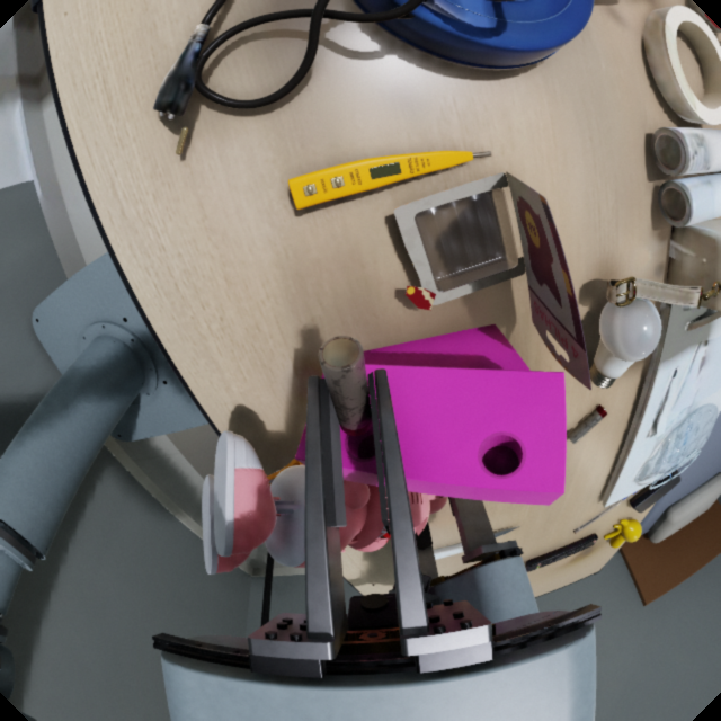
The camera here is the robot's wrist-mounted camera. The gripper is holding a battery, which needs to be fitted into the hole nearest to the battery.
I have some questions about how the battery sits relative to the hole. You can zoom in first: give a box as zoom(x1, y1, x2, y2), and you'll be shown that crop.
zoom(260, 320, 420, 480)
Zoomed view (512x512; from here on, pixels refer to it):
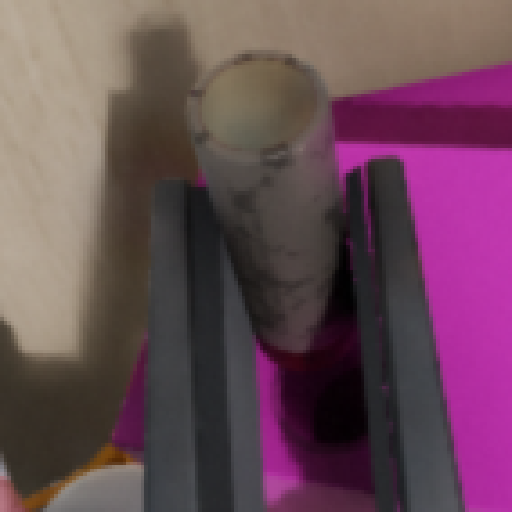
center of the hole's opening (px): (338, 387)
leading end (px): (307, 329)
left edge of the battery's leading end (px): (258, 331)
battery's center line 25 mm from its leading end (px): (286, 236)
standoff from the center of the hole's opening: 10.6 mm
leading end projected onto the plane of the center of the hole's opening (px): (332, 358)
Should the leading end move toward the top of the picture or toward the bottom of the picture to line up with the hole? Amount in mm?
4.6 mm down
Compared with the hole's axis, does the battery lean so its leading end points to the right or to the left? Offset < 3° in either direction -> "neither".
left
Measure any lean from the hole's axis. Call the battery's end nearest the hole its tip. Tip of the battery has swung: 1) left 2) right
1
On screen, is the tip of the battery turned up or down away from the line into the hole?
down
